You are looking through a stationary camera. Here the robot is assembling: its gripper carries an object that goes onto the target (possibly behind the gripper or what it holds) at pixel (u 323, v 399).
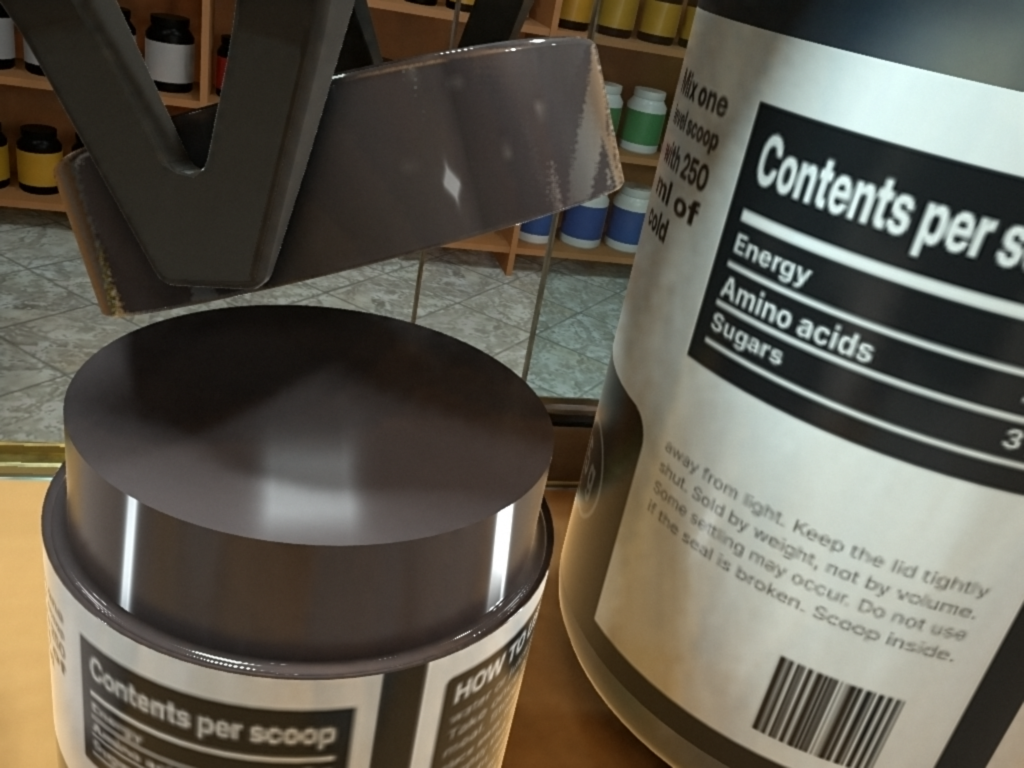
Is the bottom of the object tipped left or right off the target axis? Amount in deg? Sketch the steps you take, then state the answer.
Bottom at (371, 244)
20 mm back along its center line: (340, 132)
If it were straight, that would be at (383, 132)
The difference has a component of 43.4 px left
At about 5.93 px/mm, that's 43.4 / 5.93 = 7.3 mm
Its rear end leans asin(7.3 / 20) = 21° that way, so its bottom points right
Answer: 21 degrees right
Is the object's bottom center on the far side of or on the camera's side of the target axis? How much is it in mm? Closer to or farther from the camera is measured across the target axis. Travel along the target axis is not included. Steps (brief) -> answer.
Bottom at (371, 244), target at (323, 399)
Gap along the axis ≈ 25.2 mm
Pushed straight on, it lands at (357, 369)
Its miss has a component of 33.5 px away from the camera
Scale that way ≈ 2.53 px/mm
Offset = 33.5 / 2.53 = 13.2 mm
Answer: 13.2 mm to the far side
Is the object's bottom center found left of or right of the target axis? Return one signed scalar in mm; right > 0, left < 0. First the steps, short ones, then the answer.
Bottom at (371, 244), target at (323, 399)
Gap along the axis ≈ 25.2 mm
Pushed straight on, it lands at (357, 369)
Its miss has a component of 29.7 px right
Scale that way ≈ 5.51 px/mm
Offset = 29.7 / 5.51 = 5.4 mm
Answer: 5.4
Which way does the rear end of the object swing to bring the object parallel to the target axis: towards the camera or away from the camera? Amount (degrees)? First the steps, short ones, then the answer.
If it were straight, the object would be seen about 71° from end-on
It's seen about 87° from end-on
Its rear end leans 87 - 71 = 16° away from the camera, so its bottom points towards the camera
Answer: 16 degrees towards
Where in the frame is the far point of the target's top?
(336, 307)
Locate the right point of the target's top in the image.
(553, 421)
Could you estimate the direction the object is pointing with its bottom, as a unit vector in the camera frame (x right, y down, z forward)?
[0.23, 0.94, 0.24]
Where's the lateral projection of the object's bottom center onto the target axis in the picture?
(336, 266)
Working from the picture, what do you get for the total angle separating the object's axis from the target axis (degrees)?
27
